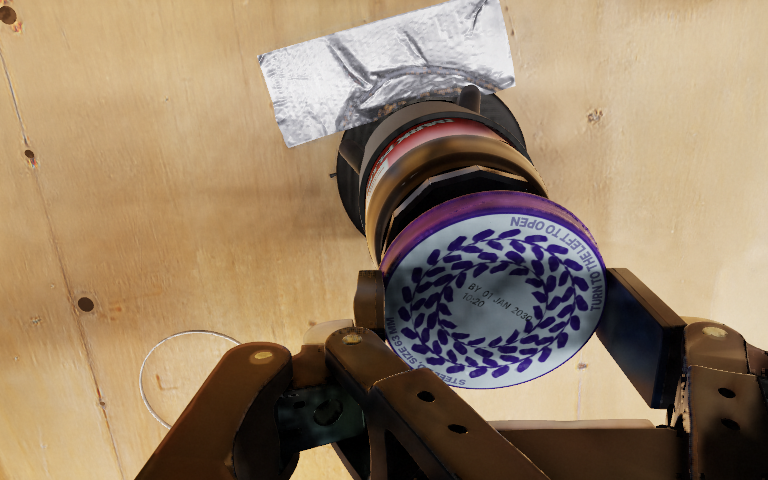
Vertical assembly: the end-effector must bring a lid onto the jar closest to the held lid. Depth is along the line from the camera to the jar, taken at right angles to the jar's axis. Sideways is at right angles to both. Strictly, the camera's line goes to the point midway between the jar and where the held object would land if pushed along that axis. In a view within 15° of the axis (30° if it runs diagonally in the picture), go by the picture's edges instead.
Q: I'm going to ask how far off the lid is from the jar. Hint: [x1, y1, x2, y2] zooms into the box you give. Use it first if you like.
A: [320, 70, 670, 420]
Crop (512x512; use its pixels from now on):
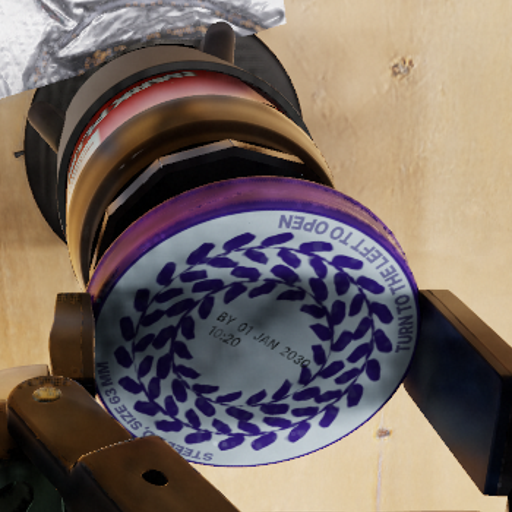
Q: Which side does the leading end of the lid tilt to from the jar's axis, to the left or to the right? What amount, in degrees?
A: 5 degrees right
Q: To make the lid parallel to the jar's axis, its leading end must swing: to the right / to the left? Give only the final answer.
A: left
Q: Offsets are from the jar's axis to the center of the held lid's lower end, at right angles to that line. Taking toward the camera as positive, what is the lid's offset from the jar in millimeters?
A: -2 mm
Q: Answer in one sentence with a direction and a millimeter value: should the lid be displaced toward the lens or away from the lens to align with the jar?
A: It should be displaced 2 mm toward the lens.
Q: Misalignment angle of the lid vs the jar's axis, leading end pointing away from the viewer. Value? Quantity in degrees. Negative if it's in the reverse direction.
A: -12
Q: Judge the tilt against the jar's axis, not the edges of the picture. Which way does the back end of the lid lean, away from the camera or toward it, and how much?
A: Away from the camera, 12 degrees.
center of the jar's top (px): (227, 281)
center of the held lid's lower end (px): (244, 321)
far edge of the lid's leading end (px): (296, 429)
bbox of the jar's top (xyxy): [91, 148, 363, 400]
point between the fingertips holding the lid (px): (242, 323)
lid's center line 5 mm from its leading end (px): (249, 337)
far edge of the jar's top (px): (276, 390)
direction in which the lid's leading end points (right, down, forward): [-0.02, -0.53, 0.85]
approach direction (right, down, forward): [-0.01, -0.33, 0.94]
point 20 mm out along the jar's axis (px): (244, 319)
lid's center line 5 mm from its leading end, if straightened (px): (249, 332)
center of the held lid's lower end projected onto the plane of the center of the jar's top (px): (230, 291)
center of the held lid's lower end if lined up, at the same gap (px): (241, 311)
